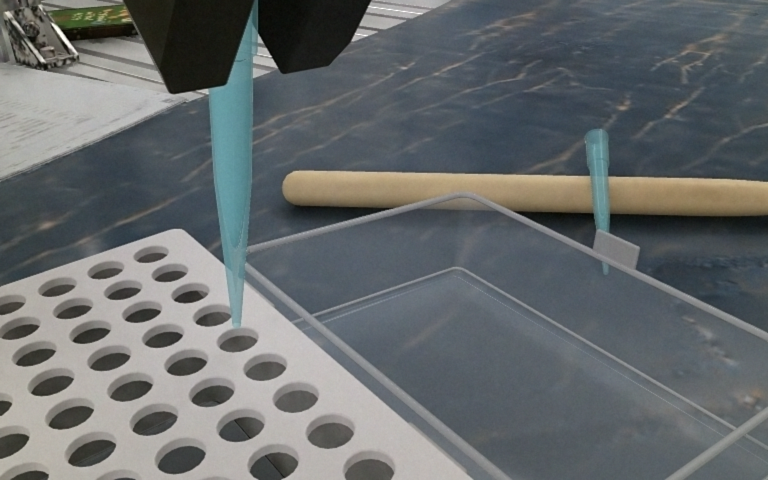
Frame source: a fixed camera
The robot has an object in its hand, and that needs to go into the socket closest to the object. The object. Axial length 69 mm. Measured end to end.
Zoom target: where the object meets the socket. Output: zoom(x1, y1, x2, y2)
zoom(80, 170, 300, 390)
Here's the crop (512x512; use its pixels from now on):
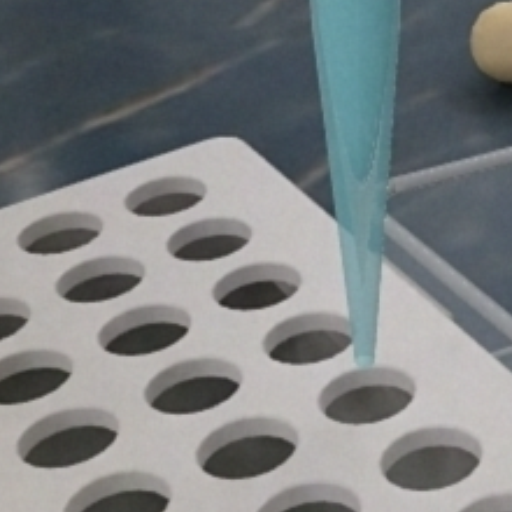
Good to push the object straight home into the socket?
Not yet. Swing the object's top 5.5° left and 4.3° to the far side, pivoting on its bottom. Then guide it straight in.
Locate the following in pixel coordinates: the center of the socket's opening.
(366, 393)
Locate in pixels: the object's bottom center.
(364, 361)
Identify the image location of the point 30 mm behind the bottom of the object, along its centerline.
(355, 36)
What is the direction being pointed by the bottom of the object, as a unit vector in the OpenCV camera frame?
[-0.08, 0.84, 0.53]
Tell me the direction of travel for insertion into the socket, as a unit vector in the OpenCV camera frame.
[0.03, 0.87, 0.49]
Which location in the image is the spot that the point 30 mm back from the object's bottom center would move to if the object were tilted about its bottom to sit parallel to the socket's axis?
(312, 26)
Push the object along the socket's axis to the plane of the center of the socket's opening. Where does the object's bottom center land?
(369, 391)
